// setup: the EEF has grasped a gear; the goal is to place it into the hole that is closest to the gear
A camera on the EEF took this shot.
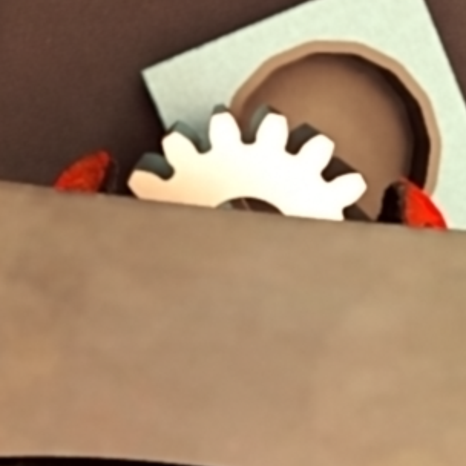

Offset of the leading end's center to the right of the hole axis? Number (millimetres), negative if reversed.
-21.4
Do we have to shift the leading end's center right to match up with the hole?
yes
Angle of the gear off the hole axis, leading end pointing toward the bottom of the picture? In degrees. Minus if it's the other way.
-1.1
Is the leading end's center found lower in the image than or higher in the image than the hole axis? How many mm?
9.1 mm lower
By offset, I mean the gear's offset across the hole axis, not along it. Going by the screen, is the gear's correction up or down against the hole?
The correction is up on the screen.
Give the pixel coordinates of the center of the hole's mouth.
[332, 153]
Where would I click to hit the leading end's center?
[240, 215]
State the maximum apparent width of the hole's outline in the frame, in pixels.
202
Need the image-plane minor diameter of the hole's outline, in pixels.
198
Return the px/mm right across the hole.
4.5
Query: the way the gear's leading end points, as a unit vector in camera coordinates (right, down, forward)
[-0.09, -0.03, 1.00]
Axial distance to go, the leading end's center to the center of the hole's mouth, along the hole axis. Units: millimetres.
Unclear when looking along the axis: about 17 to 36 mm. A side view would help.
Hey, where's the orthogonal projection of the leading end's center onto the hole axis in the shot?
[353, 165]
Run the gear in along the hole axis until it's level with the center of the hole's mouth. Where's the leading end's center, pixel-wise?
[235, 195]
